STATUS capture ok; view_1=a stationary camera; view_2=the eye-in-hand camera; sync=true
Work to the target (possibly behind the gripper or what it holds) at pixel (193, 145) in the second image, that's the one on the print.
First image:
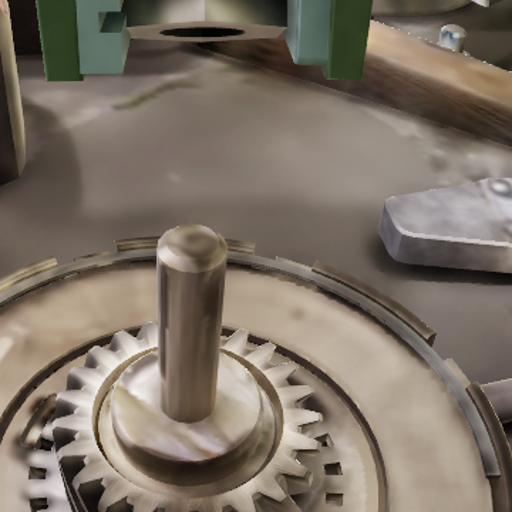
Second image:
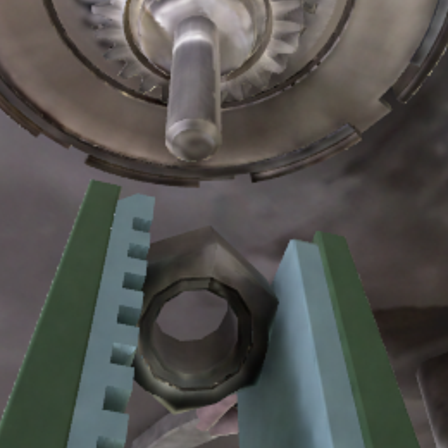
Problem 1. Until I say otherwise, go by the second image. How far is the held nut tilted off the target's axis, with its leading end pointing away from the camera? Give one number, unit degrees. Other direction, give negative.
32
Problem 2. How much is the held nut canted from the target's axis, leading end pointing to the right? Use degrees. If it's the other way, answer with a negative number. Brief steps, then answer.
Leading end at [190, 303]
10 mm back along its center line: [198, 341]
If it were straight, that would be at [187, 383]
The difference has a component of 9.0 px to the right
At about 9.42 px/mm, that's 9.0 / 9.42 = 1.0 mm
Its back end leans asin(1.0 / 10) = 6° that way, so its leading end points to the left
Answer: -6
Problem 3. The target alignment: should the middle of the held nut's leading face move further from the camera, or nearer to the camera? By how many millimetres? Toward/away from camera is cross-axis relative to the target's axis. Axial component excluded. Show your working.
The second image: leading end at [190, 303], target at [193, 145]
The first image: leading end at [202, 32], target at [192, 241]
Let g be the gap along the axis, d the offset away from the second image's camera, and s the offset to the right in the second image
s ≈ 0.2 mm
In the second image it looks 18.9 mm out along the axis: 0.65 g + 0.76 d = 18.9
In the first image it looks 21.9 mm out along the axis: 0.74 g - 0.64 d + 0.18 s = 21.9
Solving: g = 29.3 mm, d = -0.2 mm
Answer: 0.2 mm further
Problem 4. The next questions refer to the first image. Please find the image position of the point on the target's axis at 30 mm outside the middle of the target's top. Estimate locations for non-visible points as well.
[201, 27]
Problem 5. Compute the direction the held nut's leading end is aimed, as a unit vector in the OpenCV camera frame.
[0.01, 1.00, 0.04]
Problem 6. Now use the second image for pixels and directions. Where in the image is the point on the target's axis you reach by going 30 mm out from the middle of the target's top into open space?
[187, 309]
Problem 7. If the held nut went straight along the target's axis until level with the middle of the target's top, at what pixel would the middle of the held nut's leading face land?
[194, 144]
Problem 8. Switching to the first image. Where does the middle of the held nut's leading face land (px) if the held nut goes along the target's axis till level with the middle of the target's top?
[194, 240]
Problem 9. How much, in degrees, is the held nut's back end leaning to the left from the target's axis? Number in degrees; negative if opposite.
3
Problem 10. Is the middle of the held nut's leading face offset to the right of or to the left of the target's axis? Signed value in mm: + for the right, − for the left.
0.2
